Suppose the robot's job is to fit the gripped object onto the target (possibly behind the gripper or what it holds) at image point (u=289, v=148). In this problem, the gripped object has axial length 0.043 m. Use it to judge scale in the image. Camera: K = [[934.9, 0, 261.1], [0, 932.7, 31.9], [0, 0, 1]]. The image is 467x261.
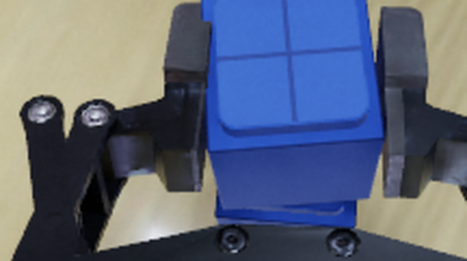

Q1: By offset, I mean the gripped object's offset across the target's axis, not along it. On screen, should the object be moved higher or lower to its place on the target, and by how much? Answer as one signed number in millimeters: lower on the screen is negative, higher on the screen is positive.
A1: -2.3 mm
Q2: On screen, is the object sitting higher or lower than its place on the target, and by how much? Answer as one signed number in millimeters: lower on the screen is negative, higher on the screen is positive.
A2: +2.3 mm
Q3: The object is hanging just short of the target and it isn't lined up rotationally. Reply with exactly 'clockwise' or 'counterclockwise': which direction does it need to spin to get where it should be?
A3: clockwise
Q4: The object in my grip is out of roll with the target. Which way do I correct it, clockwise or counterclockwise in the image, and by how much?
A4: Clockwise, by 9°.
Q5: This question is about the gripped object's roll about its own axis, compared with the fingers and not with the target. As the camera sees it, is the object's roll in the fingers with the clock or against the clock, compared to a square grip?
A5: against the clock
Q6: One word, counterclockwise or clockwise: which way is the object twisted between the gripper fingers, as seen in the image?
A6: counterclockwise
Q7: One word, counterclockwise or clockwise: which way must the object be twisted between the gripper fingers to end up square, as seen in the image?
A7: clockwise
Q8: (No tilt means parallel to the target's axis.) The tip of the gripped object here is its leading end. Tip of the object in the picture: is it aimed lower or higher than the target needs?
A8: lower
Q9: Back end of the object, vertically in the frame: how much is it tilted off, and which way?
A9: 4°, up
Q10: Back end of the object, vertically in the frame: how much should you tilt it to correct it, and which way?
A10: 4°, down
